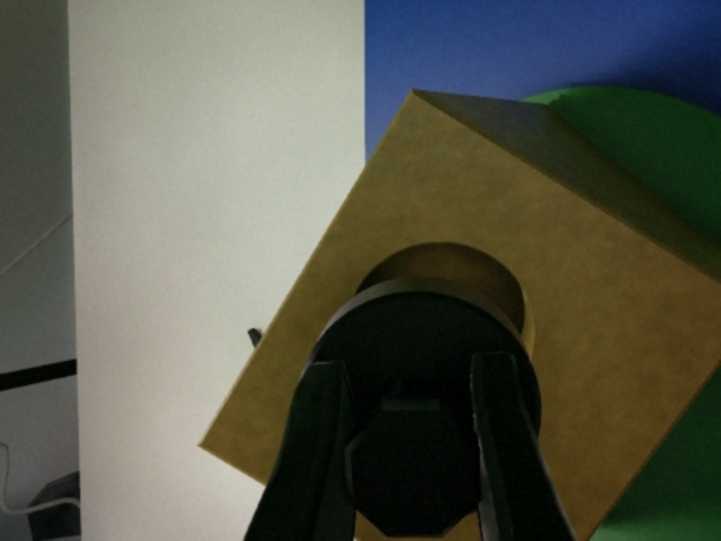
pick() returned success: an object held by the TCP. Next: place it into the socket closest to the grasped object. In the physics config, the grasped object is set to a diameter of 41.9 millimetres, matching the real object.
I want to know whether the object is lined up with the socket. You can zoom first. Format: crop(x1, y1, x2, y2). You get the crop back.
crop(240, 150, 620, 530)
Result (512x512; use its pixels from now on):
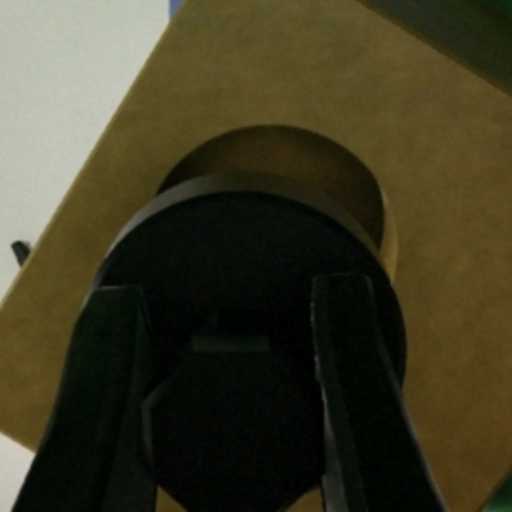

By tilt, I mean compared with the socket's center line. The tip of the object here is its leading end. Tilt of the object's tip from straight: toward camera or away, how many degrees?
Away, 1.6°

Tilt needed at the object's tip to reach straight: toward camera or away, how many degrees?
Toward, 1.6°

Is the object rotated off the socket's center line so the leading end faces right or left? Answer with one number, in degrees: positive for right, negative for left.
1.1

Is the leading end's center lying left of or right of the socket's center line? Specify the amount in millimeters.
Left, 4.3 mm

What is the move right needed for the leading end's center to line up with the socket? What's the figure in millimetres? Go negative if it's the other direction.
4.3
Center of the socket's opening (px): [269, 249]
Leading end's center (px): [243, 315]
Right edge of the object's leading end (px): [394, 314]
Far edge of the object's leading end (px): [247, 456]
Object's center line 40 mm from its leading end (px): [234, 430]
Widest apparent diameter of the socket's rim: 254 px
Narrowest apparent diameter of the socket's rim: 242 px
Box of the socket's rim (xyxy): [143, 124, 397, 368]
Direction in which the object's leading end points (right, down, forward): [0.09, -0.17, 0.98]
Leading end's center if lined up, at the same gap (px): [273, 312]
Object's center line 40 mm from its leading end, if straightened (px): [241, 440]
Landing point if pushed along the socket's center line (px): [244, 251]
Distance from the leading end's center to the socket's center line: 4.3 mm
